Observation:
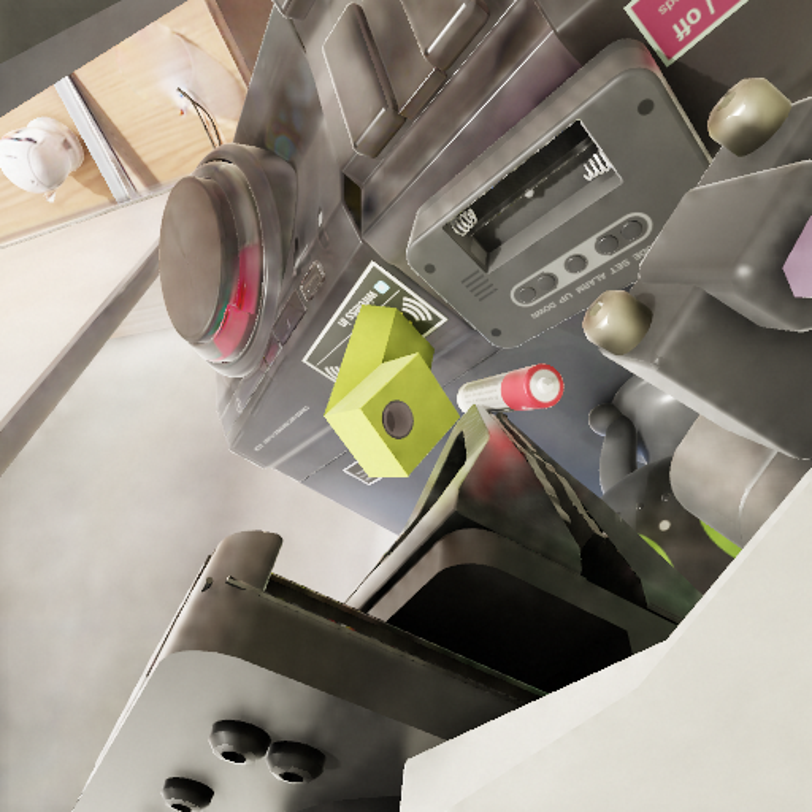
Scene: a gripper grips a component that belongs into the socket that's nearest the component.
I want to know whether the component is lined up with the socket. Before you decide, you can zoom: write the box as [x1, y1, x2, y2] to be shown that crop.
[320, 240, 600, 520]
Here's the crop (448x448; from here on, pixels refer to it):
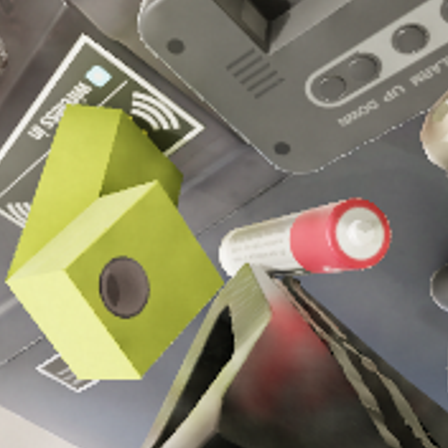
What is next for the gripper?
Swing the component's back end 22 degrees further from the camera, pivoting on its leading end. Move the component 3 mm toward the bottom of the picture and 9 mm nearer to the camera. Then push it straight in.
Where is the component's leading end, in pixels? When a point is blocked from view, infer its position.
[243, 254]
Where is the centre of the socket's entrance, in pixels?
[124, 287]
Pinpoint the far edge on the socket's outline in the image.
[146, 283]
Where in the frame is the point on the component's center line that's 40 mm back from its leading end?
[349, 235]
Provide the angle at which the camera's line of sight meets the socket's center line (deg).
36 degrees
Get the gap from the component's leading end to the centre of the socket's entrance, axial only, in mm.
27 mm
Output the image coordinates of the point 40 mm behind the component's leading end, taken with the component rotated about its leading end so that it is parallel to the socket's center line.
[424, 223]
